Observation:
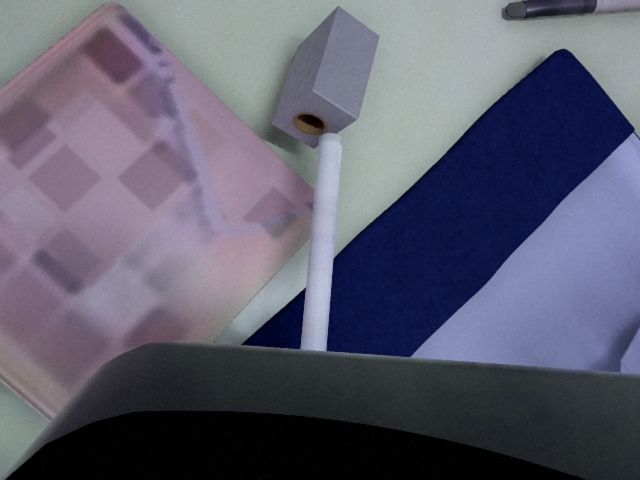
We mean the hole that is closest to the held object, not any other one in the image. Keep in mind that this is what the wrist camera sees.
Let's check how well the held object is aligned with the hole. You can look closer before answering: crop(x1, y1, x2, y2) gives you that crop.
crop(280, 90, 400, 210)
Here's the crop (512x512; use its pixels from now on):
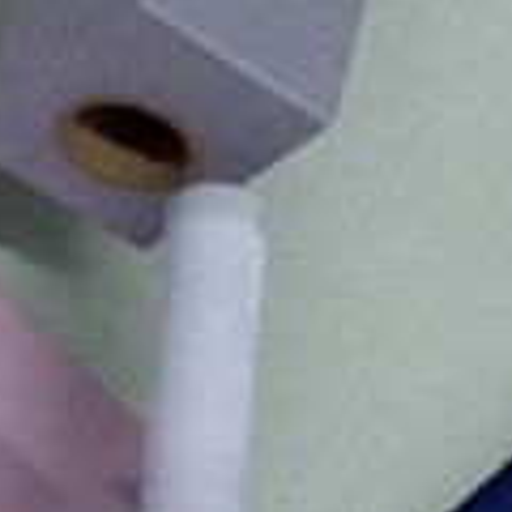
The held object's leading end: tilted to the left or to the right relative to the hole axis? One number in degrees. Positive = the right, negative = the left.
-10
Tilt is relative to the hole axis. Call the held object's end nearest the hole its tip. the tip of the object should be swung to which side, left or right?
right
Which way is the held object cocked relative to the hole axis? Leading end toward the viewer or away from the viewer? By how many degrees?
9 degrees toward
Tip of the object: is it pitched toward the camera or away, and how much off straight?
Toward, 9°
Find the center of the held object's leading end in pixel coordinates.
[218, 196]
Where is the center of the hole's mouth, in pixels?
[127, 144]
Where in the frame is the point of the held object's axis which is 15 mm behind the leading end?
[202, 388]
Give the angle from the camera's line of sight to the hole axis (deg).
55
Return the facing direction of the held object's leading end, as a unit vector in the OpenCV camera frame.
[0.08, -0.96, 0.25]
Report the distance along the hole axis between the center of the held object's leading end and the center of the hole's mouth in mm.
2.8 mm
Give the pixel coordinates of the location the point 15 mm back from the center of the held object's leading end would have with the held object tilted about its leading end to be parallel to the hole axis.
[170, 368]
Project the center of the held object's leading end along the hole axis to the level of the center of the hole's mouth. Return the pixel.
[226, 166]
